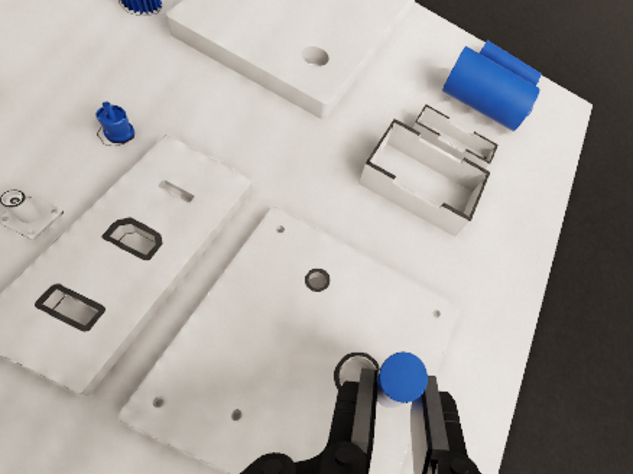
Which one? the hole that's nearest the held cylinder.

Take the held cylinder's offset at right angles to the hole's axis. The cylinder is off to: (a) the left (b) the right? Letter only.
b

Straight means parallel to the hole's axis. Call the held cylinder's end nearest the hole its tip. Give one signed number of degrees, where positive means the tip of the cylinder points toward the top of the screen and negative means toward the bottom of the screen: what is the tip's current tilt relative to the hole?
2.3

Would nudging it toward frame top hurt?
No

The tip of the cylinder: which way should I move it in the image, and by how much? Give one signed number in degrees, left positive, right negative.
10.2°

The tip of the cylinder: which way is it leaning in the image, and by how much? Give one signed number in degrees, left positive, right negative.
-10.2°

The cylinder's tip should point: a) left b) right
a
